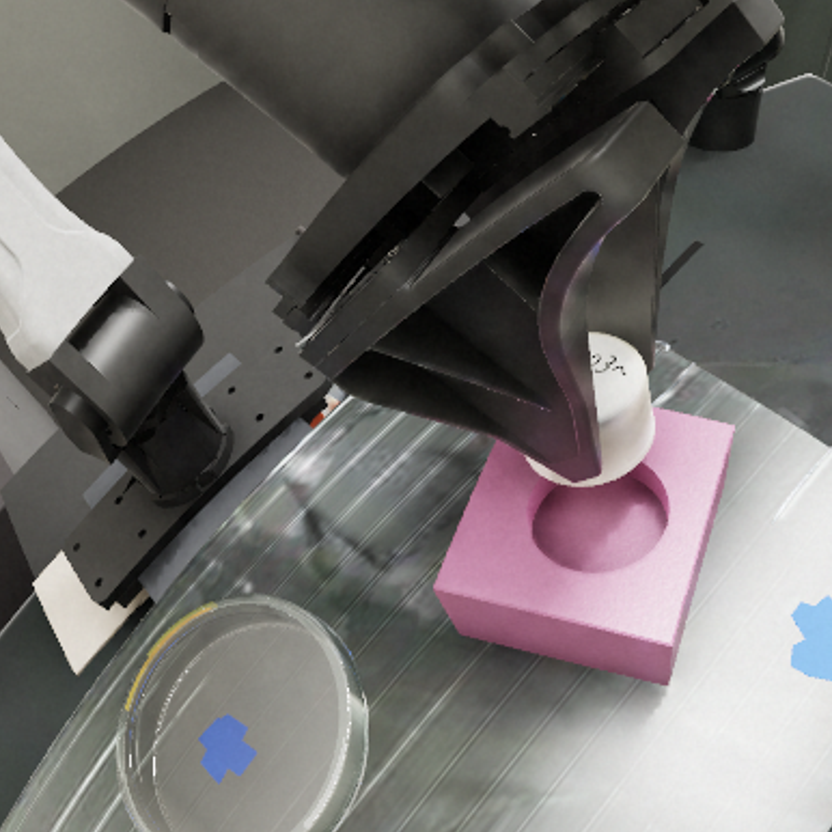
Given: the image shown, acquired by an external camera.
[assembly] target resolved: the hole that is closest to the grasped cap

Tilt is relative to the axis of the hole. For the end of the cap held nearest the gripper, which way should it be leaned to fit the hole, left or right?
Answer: right

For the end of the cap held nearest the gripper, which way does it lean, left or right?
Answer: left

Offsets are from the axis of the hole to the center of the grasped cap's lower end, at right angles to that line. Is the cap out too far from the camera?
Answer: Yes

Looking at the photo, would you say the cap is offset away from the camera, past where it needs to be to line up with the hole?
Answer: Yes
